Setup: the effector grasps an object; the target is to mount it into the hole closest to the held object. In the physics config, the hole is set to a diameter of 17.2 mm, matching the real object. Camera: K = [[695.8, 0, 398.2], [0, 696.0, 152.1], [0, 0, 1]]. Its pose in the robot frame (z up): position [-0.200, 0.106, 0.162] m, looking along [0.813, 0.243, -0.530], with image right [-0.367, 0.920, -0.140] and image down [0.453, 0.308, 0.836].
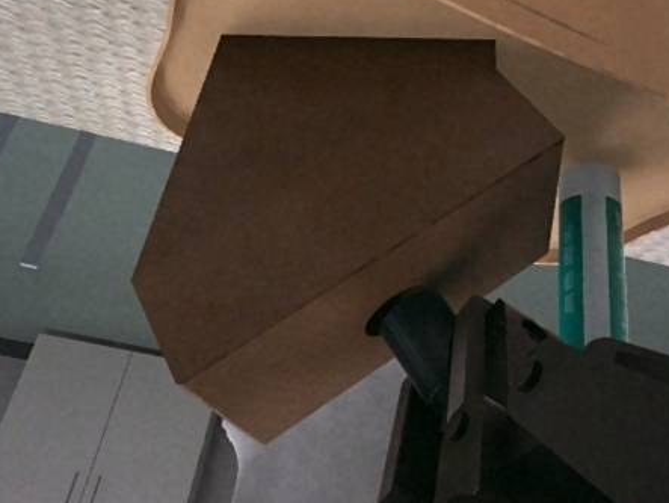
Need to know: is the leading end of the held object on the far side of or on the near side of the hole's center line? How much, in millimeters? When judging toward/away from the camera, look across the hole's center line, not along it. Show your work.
Leading end at [410, 313], hole at [398, 311]
Gap along the axis ≈ 1.6 mm
Pushed straight in, it lands at [406, 308]
Its miss has a component of 2.5 px to the far side
Scale that way ≈ 1.65 px/mm
Offset = 2.5 / 1.65 = 1.5 mm
Answer: Far side, 1.5 mm
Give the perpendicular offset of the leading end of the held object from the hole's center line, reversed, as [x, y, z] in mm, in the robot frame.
[-0.4, -2.0, 1.3]
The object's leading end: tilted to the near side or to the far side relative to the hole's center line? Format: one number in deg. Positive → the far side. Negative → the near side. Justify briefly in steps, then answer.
If it were straight, the object would be seen about 70° from end-on
It's seen about 64° from end-on
Its back end leans 70 - 64 = 6° to the near side, so its leading end points to the far side
Answer: 6
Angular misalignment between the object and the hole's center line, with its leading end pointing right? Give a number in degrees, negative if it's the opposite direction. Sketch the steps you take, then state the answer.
Leading end at [410, 313]
10 mm back along its center line: [434, 349]
If it were straight, that would be at [435, 350]
The difference has a component of 0.2 px left
At about 4.72 px/mm, that's 0.2 / 4.72 = 0.0 mm
Its back end leans asin(0.0 / 10) = 0° that way
Answer: 0
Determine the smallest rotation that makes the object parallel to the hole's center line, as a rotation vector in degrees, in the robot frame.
[-3, 3, -4]
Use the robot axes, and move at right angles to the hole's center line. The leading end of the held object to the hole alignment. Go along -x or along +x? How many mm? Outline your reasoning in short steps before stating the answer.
Move right ≈ -1.8 mm, along [-0.46, 0.61, -0.65]
Move to the far side ≈ -1.5 mm, along [0.83, 0.55, -0.07]
x: -1.8 × -0.46 + -1.5 × 0.83 = -0.4 mm
Answer: -x, 0.4 mm
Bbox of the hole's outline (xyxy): [364, 284, 430, 336]
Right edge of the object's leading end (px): [439, 292]
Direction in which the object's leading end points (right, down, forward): [-0.51, -0.61, 0.60]
